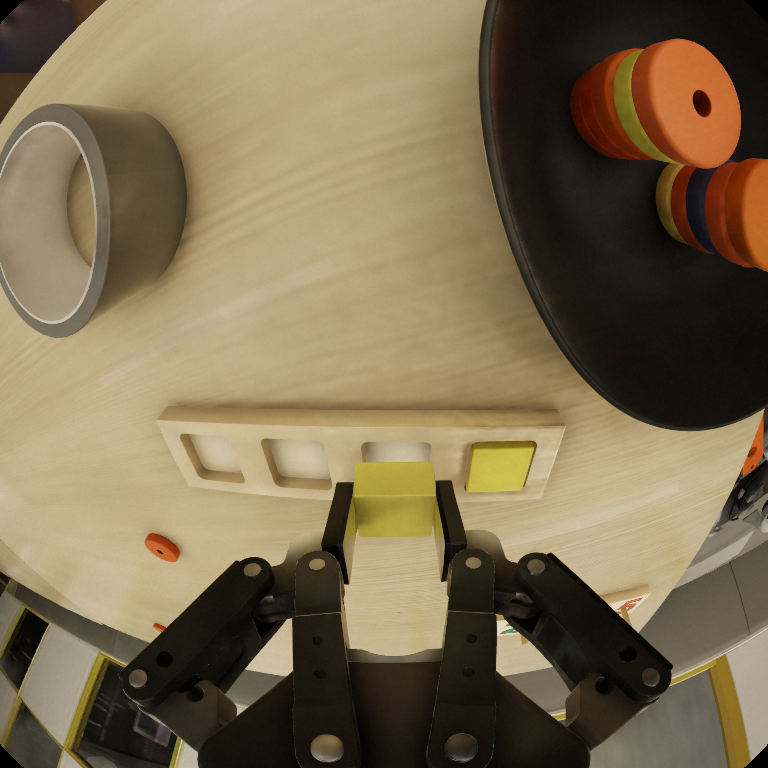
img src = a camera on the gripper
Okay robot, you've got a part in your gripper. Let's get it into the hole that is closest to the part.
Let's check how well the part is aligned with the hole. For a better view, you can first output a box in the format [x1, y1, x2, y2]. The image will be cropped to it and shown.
[300, 360, 490, 550]
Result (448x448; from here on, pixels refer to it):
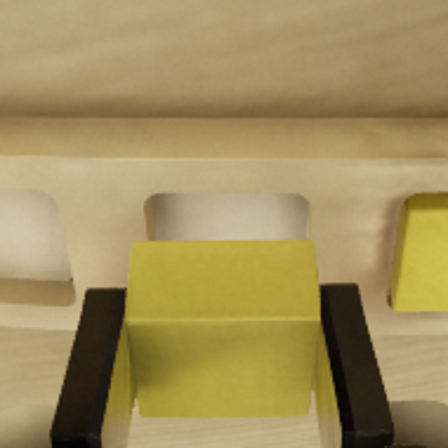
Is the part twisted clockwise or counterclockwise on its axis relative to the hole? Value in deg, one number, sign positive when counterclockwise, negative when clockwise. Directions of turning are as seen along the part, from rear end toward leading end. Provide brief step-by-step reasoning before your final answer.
Across its leading end, its midline runs from (137, 294) to (308, 292)
Matched to the hole, that would run from (138, 295) to (309, 290)
So it's rolled about 1° clockwise
Answer: -1
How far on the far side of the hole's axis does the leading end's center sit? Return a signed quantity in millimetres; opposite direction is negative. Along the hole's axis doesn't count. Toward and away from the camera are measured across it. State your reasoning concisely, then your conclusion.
Leading end at (223, 293), hole at (228, 257)
Gap along the axis ≈ 23.2 mm
Pushed straight in, it lands at (229, 207)
Its miss has a component of 50.2 px closer to the camera
Scale that way ≈ 3.47 px/mm
Offset = 50.2 / 3.47 = 14.5 mm
Answer: -14.5
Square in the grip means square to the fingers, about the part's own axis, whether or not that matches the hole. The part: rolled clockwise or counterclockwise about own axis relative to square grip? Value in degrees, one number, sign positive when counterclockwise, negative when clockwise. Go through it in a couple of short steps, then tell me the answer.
Across its leading end, its midline runs from (137, 294) to (308, 292)
Square in the fingers, that would run from (138, 295) to (309, 291)
So it's rolled about 1° clockwise
Answer: -1
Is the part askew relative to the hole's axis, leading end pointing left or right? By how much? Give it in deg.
Left, 3°
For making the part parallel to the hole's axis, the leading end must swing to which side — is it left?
No
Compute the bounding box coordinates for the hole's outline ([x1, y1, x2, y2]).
[141, 192, 311, 313]
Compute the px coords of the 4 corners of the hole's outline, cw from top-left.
(141, 192), (311, 193), (306, 313), (156, 311)
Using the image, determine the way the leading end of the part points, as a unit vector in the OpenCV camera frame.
[0.01, -0.59, 0.81]
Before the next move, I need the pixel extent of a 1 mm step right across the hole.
4.8
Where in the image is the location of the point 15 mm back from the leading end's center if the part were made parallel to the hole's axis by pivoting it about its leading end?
(218, 359)
